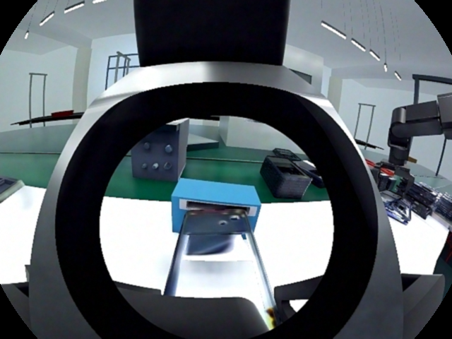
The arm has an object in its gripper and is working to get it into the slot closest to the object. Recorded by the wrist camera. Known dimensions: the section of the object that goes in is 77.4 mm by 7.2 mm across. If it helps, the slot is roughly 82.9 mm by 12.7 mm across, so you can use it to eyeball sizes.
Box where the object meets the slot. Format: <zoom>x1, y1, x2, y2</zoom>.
<zoom>120, 160, 290, 330</zoom>
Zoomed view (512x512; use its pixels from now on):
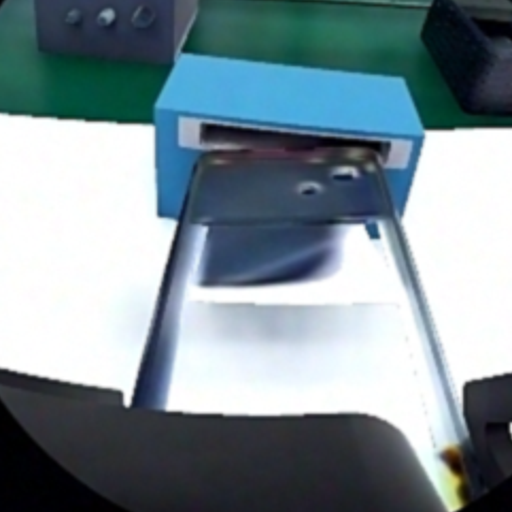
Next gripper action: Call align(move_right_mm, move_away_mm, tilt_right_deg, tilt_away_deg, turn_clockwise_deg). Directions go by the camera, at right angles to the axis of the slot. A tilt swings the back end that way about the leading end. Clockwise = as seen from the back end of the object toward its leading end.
align(3.1, -3.9, -2, 5, 7)
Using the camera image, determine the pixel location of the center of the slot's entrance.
[295, 145]
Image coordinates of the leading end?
[287, 155]
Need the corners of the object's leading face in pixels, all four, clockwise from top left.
[208, 149], [367, 146], [366, 159], [209, 163]
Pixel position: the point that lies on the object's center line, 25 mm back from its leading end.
[288, 187]
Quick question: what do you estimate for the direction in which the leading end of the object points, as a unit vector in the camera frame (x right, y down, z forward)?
[-0.06, -0.27, 0.96]
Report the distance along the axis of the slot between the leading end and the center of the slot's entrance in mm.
2.2 mm
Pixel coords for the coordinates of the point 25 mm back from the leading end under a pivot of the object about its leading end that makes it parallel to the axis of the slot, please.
[286, 191]
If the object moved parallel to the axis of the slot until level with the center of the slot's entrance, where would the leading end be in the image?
[287, 152]
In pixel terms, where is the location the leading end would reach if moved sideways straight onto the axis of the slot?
[295, 148]
